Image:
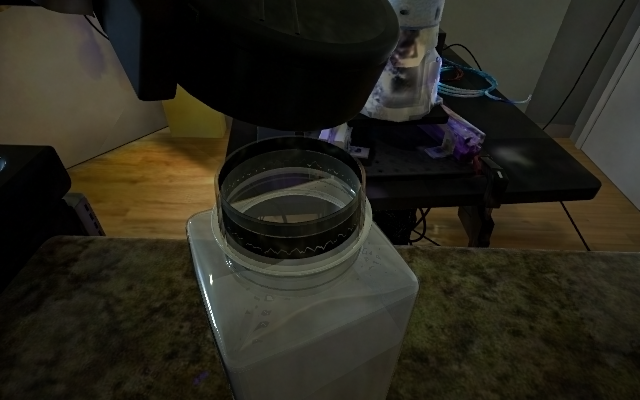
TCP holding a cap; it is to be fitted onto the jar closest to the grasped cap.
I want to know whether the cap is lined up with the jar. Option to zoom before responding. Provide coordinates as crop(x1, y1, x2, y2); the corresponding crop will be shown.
crop(50, 10, 420, 380)
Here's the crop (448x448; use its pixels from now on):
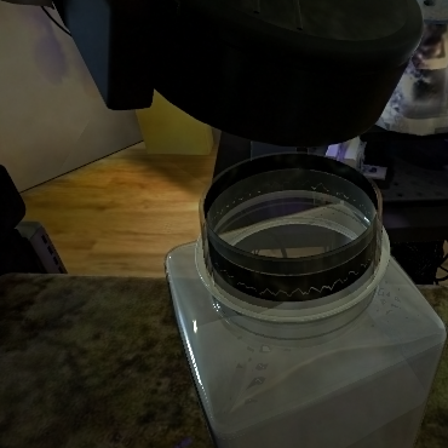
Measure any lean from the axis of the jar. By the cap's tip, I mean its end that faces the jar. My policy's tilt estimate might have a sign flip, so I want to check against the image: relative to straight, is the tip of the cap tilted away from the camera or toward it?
The tip is tilted away from the camera.
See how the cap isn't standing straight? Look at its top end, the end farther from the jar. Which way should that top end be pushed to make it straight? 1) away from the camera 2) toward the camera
1
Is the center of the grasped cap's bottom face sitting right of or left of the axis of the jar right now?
Left
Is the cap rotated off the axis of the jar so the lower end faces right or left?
Left
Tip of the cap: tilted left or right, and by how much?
Left by 17°
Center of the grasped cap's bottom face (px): (265,56)
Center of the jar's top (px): (291,198)
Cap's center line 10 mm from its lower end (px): (277,11)
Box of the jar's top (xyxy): [198, 151, 383, 262]
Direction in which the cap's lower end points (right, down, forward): [-0.32, 0.58, 0.75]
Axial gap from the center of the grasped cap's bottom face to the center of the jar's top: 37 mm
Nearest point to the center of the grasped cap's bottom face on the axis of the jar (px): (285,56)
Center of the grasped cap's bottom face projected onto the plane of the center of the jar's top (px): (276,198)
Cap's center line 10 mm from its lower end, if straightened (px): (261,4)
